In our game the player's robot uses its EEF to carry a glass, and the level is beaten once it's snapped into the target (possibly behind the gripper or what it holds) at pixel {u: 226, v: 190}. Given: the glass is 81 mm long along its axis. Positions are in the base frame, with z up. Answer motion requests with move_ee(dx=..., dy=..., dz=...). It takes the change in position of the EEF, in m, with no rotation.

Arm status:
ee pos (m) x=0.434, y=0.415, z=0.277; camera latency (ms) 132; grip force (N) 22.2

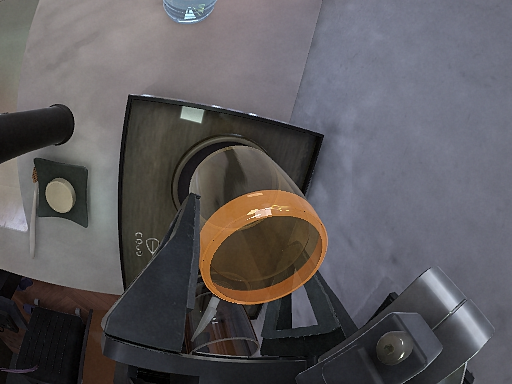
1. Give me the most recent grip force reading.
22.2 N

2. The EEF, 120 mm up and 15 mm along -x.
move_ee(dx=-0.015, dy=0.000, dz=0.120)

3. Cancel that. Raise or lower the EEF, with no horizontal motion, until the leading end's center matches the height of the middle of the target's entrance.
move_ee(dx=0.000, dy=0.000, dz=-0.019)
